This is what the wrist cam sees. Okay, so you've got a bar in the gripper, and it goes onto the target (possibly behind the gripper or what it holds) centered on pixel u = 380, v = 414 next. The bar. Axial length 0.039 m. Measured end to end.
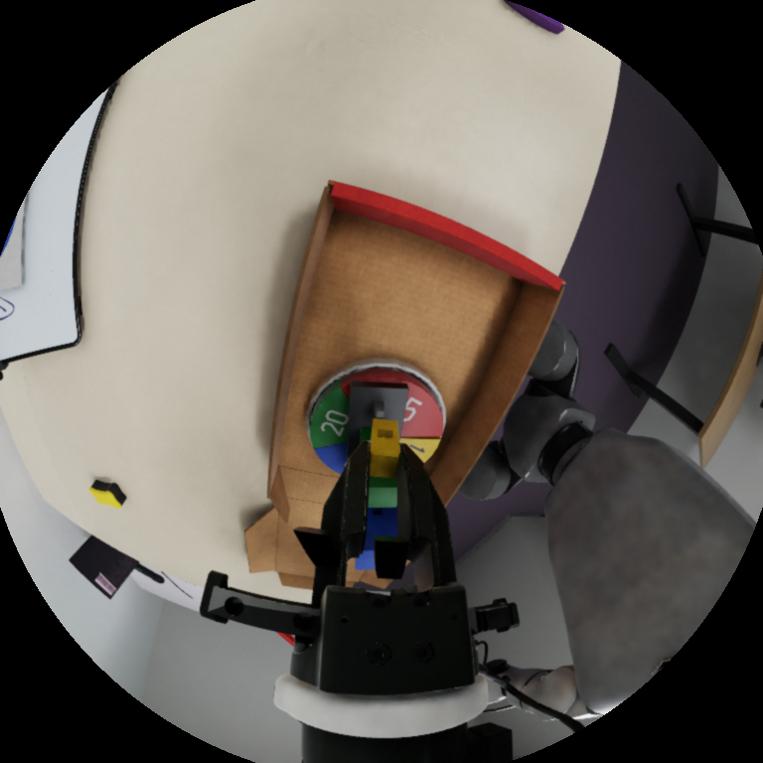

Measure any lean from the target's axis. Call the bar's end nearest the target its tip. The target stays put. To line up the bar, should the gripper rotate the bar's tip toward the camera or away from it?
Rotate the tip 13° toward the camera.
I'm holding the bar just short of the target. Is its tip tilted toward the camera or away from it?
Away from the camera.
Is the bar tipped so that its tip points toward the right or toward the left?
Its tip points toward the right.
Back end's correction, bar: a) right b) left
a
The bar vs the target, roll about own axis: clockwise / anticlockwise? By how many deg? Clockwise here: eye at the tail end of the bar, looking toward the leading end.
clockwise, 2 degrees
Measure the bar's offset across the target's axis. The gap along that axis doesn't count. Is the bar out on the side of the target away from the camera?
No
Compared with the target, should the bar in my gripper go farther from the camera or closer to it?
It should go farther from the camera.
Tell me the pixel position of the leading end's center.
(383, 430)
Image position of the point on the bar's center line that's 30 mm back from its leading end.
(383, 456)
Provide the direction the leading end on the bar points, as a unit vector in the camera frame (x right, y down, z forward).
[0.01, -0.26, 0.96]
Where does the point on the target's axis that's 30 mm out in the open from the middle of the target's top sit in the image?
(385, 443)
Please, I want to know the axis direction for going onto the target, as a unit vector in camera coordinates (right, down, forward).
[-0.10, -0.46, 0.88]
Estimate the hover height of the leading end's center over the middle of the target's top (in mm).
24.2 mm
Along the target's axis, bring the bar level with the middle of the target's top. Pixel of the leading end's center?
(379, 408)
